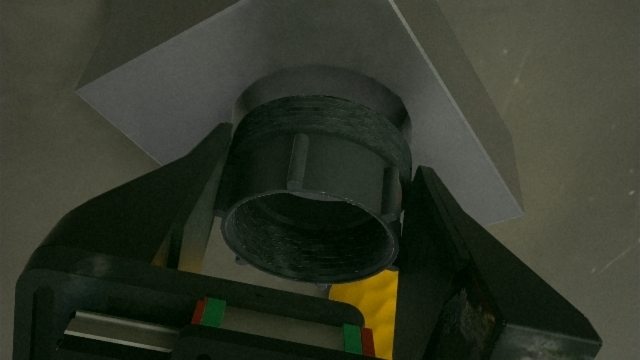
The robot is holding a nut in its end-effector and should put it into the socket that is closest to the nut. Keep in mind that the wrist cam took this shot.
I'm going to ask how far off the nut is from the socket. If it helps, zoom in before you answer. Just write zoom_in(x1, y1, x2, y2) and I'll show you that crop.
zoom_in(150, 0, 490, 340)
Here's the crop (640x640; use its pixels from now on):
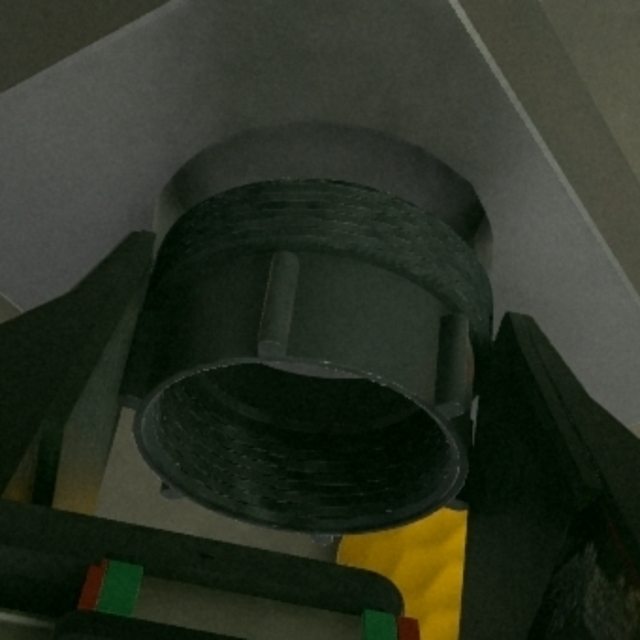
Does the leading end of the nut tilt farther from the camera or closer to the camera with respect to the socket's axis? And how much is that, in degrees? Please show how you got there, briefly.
If it were straight, the nut would be seen about 48° from end-on
It's seen about 51° from end-on
Its back end leans 51 - 48 = 3° farther from the camera, so its leading end points closer to the camera
Answer: 3 deg closer
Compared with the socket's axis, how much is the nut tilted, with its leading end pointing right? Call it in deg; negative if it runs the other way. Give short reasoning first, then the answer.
Leading end at (322, 293)
30 mm back along its center line: (299, 445)
If it were straight, that would be at (306, 439)
The difference has a component of 6.8 px left
At about 6.59 px/mm, that's 6.8 / 6.59 = 1.0 mm
Its back end leans asin(1.0 / 30) = 2° that way, so its leading end points right
Answer: +2
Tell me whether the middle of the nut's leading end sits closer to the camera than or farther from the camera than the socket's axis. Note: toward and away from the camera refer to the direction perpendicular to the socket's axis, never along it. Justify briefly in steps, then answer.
Leading end at (322, 293), socket at (322, 254)
Gap along the axis ≈ 14.2 mm
Pushed straight in, it lands at (328, 233)
Its miss has a component of 21.3 px closer to the camera
Scale that way ≈ 3.97 px/mm
Offset = 21.3 / 3.97 = 5.4 mm
Answer: Closer
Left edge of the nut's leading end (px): (156, 271)
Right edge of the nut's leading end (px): (488, 315)
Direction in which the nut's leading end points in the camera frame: [0.12, -0.80, 0.59]
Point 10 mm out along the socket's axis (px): (317, 295)
